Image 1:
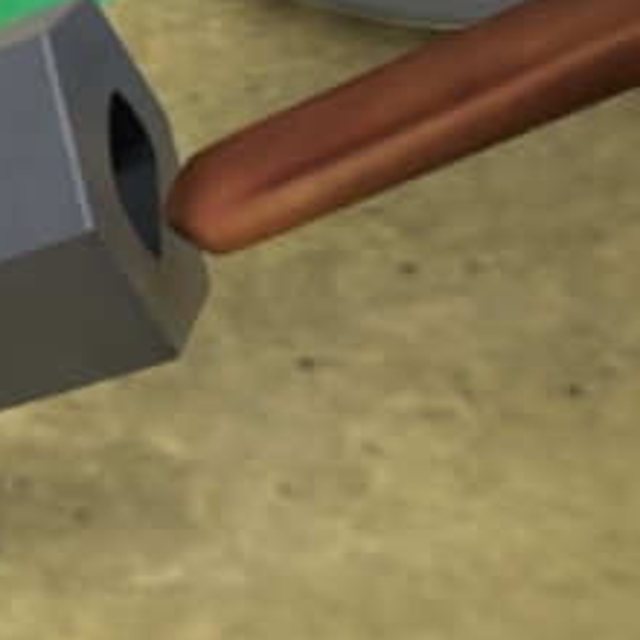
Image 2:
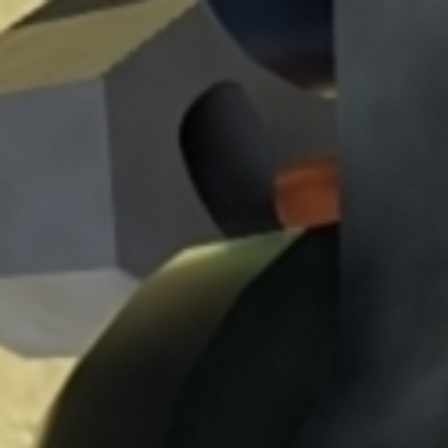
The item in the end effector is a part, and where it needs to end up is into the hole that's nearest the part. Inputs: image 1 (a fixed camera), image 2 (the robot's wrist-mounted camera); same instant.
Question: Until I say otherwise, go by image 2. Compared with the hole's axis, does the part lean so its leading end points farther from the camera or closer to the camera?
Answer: Farther

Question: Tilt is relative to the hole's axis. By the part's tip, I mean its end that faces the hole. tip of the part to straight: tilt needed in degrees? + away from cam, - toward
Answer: -6°

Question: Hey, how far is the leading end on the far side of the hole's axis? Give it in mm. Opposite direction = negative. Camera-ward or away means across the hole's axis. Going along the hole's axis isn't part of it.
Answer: +4

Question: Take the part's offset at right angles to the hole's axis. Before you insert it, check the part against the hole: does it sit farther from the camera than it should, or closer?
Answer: Farther
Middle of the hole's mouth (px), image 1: (134, 168)
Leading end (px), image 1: (168, 220)
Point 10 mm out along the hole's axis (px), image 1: (236, 133)
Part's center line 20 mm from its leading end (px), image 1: (376, 129)
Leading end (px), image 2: (288, 215)
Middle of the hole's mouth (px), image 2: (235, 168)
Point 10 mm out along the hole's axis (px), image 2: (298, 160)
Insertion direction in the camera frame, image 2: [-0.69, 0.05, 0.72]
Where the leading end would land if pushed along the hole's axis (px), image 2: (272, 217)
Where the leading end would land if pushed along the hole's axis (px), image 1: (142, 229)
